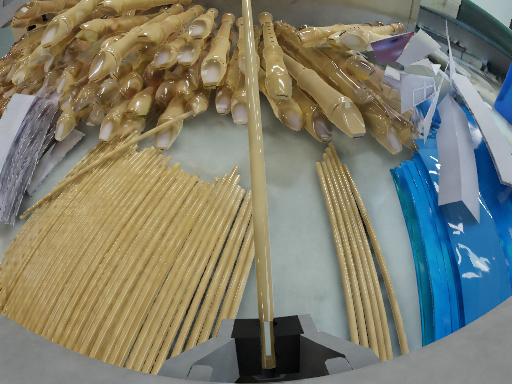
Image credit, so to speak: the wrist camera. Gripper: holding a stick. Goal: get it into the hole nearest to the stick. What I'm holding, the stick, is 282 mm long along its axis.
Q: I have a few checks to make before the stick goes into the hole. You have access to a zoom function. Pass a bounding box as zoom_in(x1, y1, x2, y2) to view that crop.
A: zoom_in(230, 284, 330, 384)
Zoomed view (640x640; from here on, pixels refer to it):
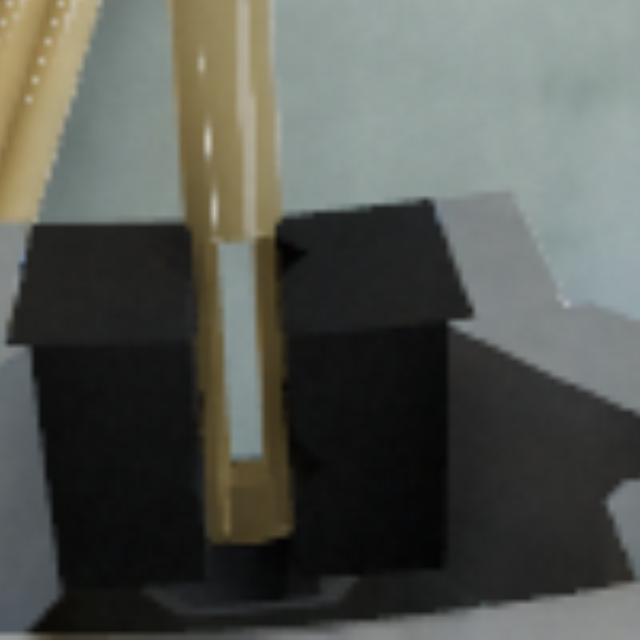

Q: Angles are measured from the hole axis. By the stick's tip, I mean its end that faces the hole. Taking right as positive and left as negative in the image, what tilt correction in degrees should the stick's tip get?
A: -5°

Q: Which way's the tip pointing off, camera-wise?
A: Toward the camera.

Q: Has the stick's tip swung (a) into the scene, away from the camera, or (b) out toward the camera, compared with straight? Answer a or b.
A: b

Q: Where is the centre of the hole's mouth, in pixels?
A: [244, 562]

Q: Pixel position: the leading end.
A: [250, 530]

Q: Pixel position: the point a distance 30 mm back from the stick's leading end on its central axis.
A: [226, 102]

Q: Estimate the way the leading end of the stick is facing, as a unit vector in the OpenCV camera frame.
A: [0.06, 0.97, -0.23]

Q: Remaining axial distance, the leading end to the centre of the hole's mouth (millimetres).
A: 4.1 mm

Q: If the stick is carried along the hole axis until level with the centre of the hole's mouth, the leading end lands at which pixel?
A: [248, 578]

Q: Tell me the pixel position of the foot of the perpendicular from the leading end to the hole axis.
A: [247, 514]
